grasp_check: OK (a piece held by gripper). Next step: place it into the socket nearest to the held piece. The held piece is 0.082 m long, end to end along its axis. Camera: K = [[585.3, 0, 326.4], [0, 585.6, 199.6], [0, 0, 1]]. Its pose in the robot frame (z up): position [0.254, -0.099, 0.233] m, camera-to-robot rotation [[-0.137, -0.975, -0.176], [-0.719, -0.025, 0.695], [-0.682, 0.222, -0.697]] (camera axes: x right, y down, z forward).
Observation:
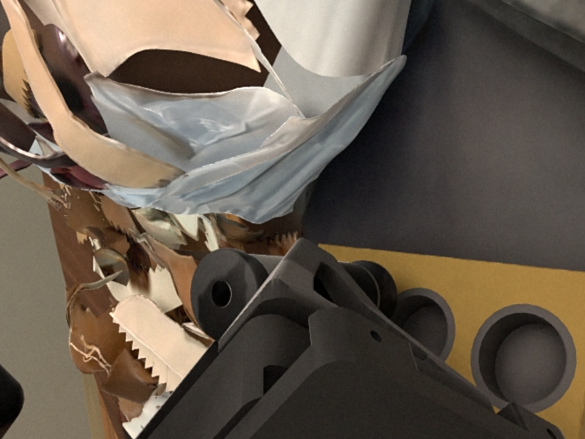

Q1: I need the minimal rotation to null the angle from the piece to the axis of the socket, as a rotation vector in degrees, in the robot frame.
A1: [-6, 17, 5]
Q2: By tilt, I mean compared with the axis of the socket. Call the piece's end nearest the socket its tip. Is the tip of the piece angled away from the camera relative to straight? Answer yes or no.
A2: yes
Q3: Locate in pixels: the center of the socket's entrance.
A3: [412, 333]
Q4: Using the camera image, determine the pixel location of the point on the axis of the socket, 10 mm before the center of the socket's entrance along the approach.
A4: [399, 325]
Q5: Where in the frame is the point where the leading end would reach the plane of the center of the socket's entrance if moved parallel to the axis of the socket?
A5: [390, 309]
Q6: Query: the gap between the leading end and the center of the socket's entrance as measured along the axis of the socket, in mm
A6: 16 mm
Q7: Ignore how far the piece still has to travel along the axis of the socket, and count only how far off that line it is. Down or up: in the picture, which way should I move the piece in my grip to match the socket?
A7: down
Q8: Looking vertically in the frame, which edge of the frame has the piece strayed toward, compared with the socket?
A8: The top edge
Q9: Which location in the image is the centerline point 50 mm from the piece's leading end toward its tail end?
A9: [290, 295]
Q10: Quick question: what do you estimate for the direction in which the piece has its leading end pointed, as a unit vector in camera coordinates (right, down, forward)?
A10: [0.58, 0.14, 0.80]
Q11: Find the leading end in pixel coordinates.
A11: [368, 297]
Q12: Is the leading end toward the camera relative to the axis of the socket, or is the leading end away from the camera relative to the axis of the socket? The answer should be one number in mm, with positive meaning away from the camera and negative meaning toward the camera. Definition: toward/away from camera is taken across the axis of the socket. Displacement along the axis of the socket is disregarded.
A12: 15
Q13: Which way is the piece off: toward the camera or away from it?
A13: Away from the camera, 15 mm.
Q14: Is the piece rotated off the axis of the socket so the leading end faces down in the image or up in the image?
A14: up
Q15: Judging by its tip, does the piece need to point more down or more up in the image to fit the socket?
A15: down
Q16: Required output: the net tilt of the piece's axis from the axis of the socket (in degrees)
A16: 18.8 degrees
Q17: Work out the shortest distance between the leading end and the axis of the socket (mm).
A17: 16 mm
